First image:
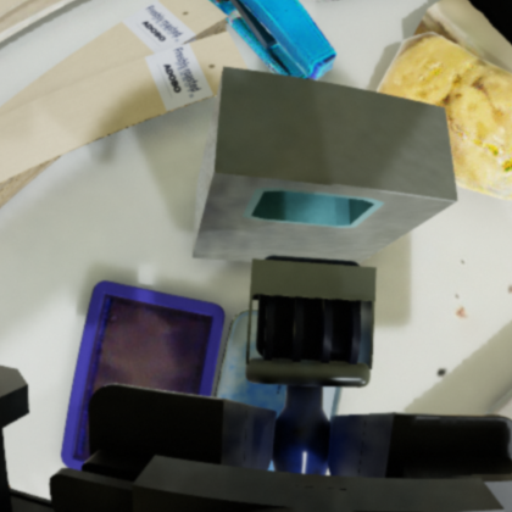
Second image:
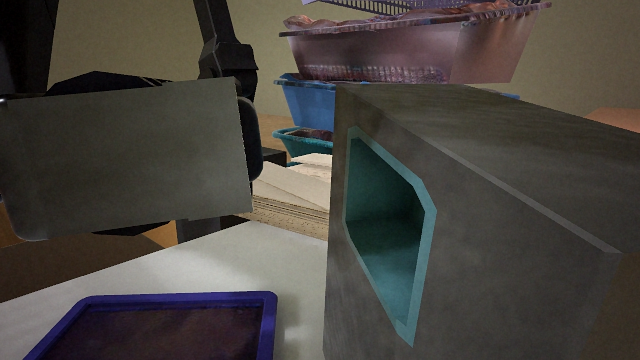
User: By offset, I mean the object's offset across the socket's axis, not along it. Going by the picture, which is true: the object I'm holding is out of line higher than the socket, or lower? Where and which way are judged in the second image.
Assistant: higher

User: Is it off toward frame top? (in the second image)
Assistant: Yes

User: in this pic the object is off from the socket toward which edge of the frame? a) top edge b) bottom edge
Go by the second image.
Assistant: a

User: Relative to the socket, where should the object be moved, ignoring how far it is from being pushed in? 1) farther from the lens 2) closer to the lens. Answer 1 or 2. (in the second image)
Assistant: 1

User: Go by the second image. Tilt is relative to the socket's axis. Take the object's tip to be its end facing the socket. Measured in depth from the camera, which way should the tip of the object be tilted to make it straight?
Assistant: Away from the camera

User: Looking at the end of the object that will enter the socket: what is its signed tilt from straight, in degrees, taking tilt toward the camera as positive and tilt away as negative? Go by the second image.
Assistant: 4°

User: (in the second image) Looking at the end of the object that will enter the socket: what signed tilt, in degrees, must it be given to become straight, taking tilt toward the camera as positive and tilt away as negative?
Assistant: -4°

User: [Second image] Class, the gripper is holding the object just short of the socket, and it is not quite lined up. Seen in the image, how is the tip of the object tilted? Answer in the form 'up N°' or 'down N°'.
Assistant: up 4°

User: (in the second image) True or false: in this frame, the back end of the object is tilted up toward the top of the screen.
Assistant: False
